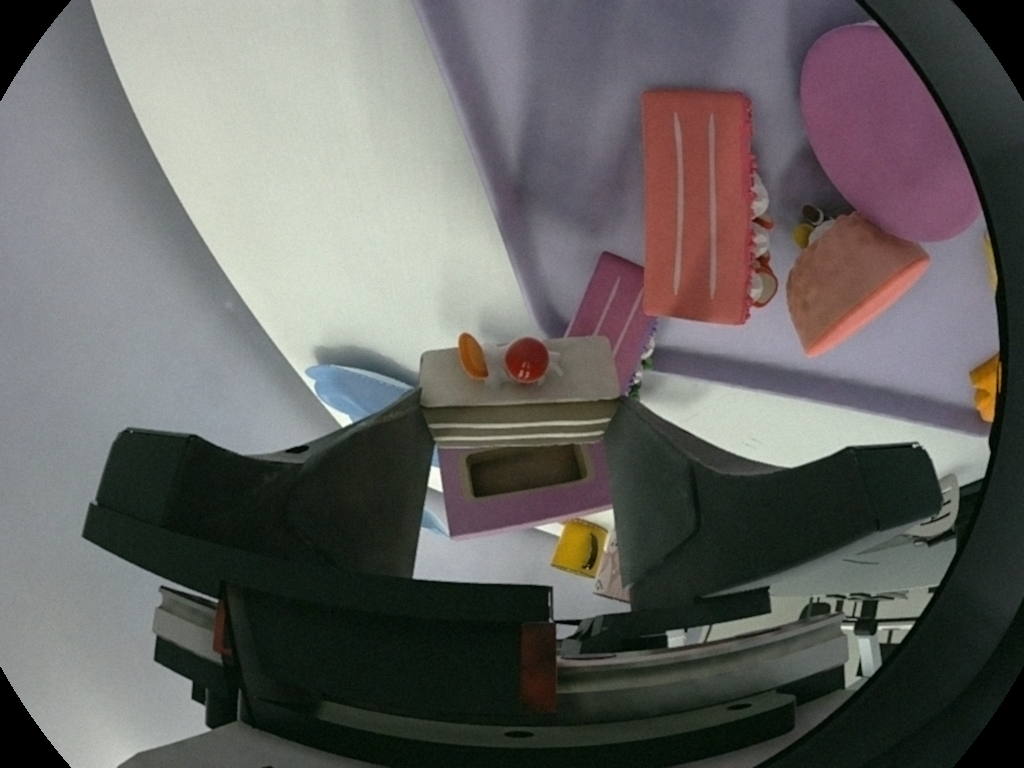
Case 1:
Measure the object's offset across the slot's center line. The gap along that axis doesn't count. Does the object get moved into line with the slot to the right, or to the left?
right
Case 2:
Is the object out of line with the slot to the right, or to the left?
left
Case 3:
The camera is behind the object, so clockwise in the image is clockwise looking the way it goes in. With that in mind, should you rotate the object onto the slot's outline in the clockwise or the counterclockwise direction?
Rotate it in the counterclockwise direction.
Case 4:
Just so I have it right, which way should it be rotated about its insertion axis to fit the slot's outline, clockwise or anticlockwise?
Anticlockwise
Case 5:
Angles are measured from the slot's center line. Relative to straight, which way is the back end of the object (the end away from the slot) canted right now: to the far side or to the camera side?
Far side
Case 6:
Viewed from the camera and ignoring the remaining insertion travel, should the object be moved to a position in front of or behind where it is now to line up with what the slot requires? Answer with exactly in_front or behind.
behind
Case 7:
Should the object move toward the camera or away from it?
away
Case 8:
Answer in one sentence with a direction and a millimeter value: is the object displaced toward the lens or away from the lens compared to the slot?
It is displaced 1.6 mm toward the lens.
